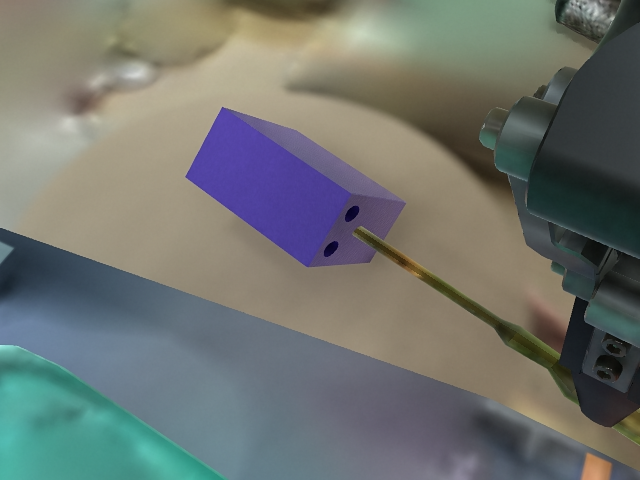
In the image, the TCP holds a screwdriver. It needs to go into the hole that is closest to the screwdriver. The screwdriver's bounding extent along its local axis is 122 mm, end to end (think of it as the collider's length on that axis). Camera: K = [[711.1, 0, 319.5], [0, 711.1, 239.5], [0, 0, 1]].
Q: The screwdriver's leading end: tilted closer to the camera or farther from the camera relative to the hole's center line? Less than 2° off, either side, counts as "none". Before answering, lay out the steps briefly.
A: If it were straight, the screwdriver would be seen about 71° from end-on
It's seen about 78° from end-on
Its tail end leans 78 - 71 = 7° farther from the camera, so its leading end points closer to the camera
Answer: closer

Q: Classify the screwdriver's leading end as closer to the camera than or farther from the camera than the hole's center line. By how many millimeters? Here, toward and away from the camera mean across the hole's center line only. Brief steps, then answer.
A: Leading end at (356, 230), hole at (352, 213)
Gap along the axis ≈ 3.3 mm
Pushed straight in, it lands at (347, 223)
Its miss has a component of 1.7 px farther from the camera
Scale that way ≈ 1.18 px/mm
Offset = 1.7 / 1.18 = 1.4 mm
Answer: 1.4 mm farther
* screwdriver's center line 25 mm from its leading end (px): (430, 279)
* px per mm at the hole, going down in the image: 3.5
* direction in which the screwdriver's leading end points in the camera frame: [-0.80, -0.55, 0.24]
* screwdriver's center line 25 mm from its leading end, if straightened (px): (428, 279)
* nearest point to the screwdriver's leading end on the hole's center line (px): (361, 220)
